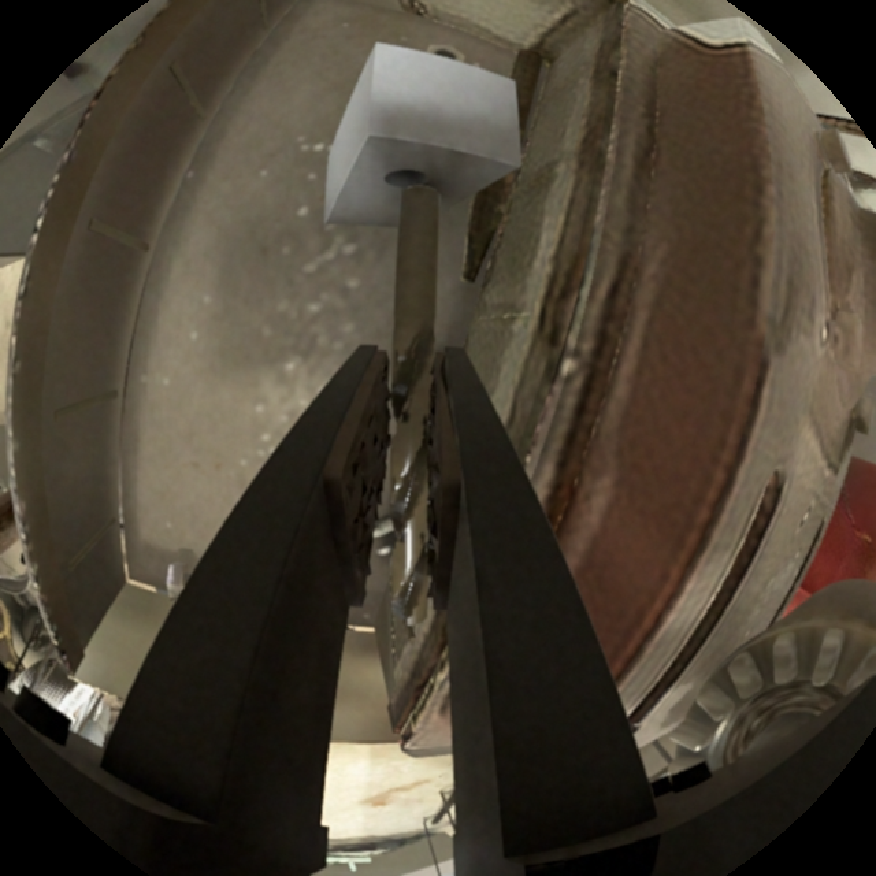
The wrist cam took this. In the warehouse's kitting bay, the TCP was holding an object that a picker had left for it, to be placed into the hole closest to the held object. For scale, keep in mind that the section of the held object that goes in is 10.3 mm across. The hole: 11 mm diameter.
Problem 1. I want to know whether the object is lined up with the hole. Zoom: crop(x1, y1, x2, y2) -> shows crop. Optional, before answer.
crop(320, 110, 520, 310)
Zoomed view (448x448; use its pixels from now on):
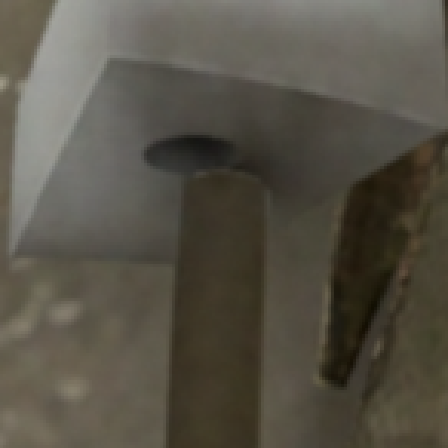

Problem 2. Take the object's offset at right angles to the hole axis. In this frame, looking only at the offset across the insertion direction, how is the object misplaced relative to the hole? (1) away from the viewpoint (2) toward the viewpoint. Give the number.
1

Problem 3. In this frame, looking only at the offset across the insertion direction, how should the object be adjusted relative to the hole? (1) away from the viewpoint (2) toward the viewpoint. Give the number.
2

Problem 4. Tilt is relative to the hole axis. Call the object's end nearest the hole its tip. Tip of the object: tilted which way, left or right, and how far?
2° to the right

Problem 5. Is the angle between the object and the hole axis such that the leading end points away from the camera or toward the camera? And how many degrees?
Away, 7°

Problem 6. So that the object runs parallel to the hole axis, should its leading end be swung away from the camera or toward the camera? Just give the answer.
Toward

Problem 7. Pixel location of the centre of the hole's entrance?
(193, 155)

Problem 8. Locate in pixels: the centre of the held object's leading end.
(224, 188)

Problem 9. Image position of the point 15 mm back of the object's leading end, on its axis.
(218, 300)

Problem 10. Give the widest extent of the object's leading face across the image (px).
89 px

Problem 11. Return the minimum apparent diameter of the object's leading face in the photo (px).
41 px

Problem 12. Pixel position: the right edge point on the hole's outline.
(244, 155)

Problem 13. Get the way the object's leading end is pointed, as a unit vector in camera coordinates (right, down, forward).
[0.03, -0.99, -0.15]

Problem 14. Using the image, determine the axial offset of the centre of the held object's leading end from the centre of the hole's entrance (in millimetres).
1.9 mm

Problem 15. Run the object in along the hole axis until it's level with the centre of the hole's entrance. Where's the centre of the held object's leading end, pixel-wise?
(224, 173)
